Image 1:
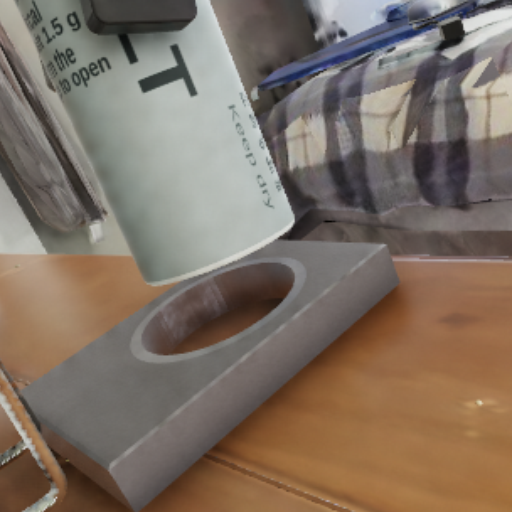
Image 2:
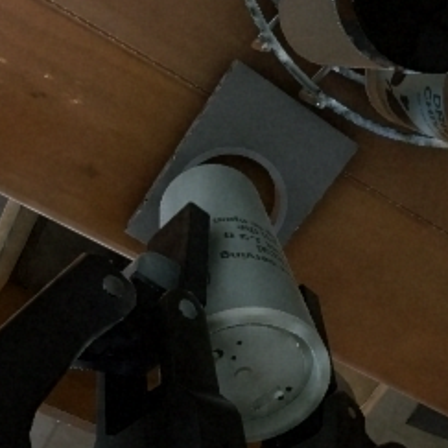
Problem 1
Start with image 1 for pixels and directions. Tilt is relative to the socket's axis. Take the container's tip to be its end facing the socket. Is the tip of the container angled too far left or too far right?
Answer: Too far left
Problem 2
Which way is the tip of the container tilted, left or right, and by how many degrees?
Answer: Left, 2 degrees
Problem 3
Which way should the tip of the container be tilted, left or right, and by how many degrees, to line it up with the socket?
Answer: Right, 2 degrees
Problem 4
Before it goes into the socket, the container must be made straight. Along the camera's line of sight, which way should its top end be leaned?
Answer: Toward the camera
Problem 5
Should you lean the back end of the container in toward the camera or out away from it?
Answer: toward
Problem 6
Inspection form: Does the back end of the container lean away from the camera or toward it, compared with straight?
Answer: The back end leans 9° away from the camera.
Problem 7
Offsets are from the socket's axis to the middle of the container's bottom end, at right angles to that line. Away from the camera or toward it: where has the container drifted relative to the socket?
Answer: Toward it
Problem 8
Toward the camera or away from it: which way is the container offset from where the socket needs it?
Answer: Toward
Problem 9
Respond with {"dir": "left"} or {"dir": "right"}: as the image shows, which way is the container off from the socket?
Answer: {"dir": "right"}
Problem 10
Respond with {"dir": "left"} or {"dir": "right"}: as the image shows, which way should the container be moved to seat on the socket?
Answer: {"dir": "left"}
